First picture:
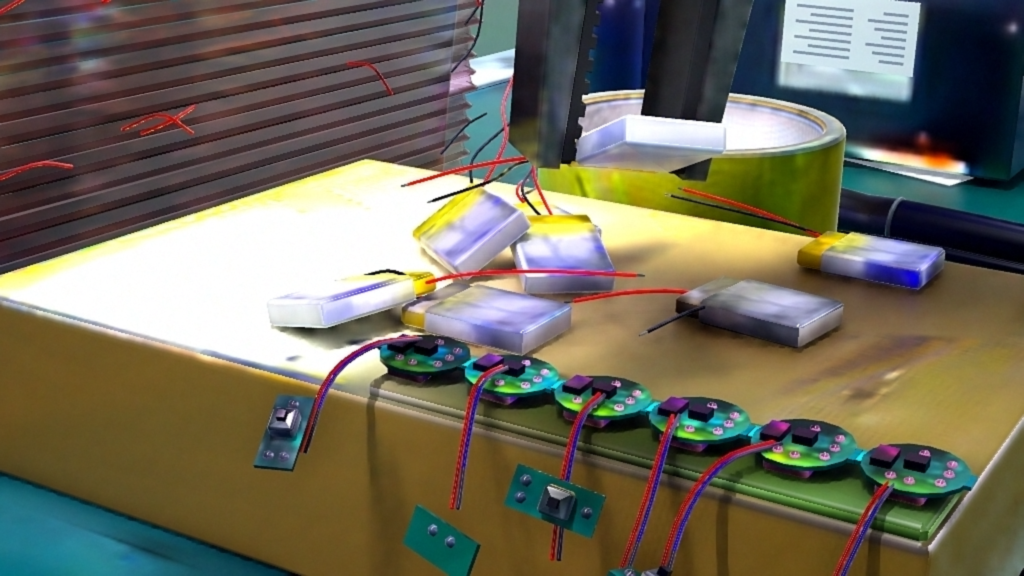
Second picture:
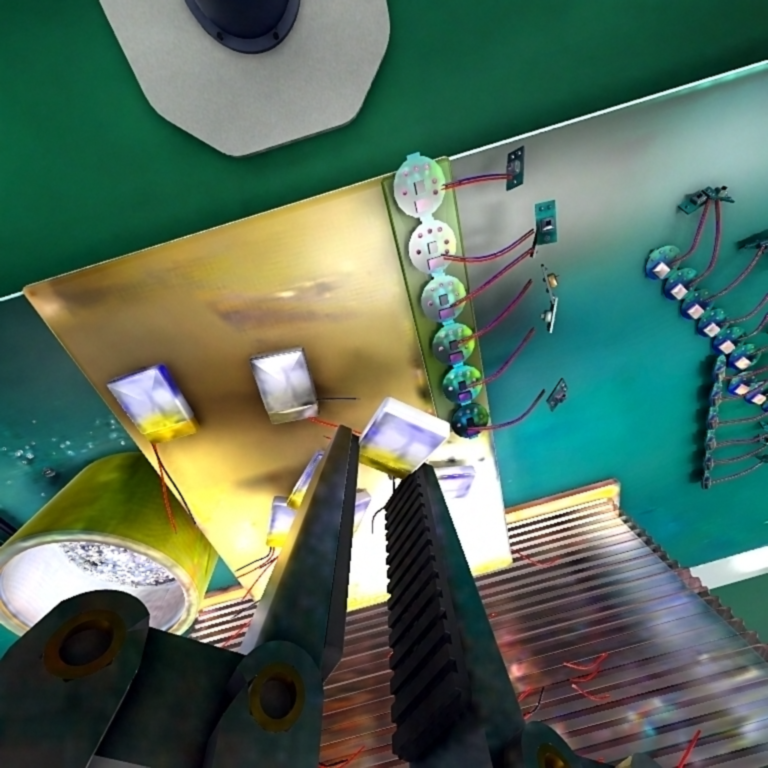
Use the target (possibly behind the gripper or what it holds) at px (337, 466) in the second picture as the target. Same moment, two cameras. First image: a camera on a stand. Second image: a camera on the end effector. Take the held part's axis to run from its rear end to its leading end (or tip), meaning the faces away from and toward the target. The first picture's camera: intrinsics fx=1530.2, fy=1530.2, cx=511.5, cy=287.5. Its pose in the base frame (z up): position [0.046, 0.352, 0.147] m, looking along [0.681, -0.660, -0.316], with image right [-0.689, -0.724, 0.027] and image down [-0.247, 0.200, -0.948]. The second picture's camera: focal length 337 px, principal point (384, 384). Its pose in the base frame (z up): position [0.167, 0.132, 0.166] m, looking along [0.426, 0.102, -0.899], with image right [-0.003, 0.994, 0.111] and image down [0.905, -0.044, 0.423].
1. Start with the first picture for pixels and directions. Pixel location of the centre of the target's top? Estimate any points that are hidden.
(552, 288)
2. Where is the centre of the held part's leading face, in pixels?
(537, 182)
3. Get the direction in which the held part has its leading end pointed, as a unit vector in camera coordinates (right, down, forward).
[-0.02, 1.00, -0.09]
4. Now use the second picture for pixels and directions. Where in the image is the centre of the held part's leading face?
(395, 481)
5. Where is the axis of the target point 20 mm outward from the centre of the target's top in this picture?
(336, 499)
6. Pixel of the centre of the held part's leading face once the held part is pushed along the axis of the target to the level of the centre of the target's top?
(385, 434)
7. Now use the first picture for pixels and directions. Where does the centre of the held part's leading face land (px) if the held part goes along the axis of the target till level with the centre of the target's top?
(532, 329)
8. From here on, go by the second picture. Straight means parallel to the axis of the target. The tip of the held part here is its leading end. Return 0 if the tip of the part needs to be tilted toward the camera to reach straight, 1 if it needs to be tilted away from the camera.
1
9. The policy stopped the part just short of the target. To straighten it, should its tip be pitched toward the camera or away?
Its tip should be pitched away from the camera.
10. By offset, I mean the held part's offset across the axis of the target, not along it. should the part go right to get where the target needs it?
no
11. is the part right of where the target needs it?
yes
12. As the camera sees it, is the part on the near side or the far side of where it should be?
the near side
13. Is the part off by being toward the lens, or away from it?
Toward the lens, 15.1 mm.
